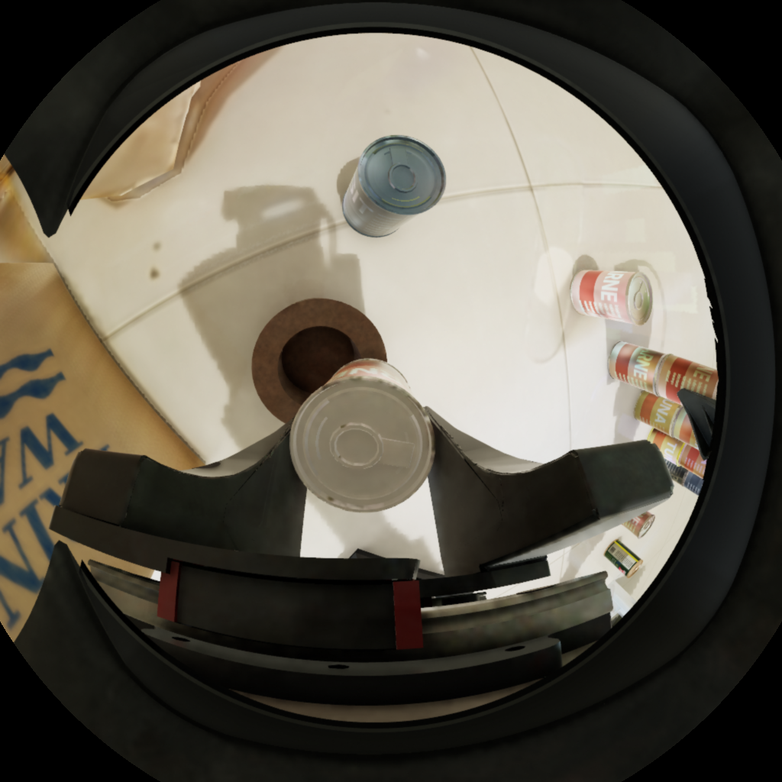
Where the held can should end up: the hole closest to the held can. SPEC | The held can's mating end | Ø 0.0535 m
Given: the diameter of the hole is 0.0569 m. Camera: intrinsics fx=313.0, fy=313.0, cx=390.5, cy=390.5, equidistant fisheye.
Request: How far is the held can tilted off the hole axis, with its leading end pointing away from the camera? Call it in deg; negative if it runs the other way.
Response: 12
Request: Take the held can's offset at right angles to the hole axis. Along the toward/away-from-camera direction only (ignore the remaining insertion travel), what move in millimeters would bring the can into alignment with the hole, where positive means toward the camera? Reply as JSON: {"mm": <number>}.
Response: {"mm": 24.0}
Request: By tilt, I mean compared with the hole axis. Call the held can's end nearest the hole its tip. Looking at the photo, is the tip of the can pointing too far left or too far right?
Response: It's pointing too far right.
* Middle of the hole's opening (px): (320, 368)
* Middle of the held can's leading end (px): (368, 402)
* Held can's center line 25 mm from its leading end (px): (367, 412)
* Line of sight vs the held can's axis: 12°
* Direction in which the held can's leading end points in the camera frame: [-0.04, -0.17, 0.98]
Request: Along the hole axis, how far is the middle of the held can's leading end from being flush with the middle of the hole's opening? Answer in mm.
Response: Hard to tell from nearly end-on: roughly 22 to 44 mm. A look from the side would help.
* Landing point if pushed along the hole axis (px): (360, 388)
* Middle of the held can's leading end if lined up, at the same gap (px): (322, 380)
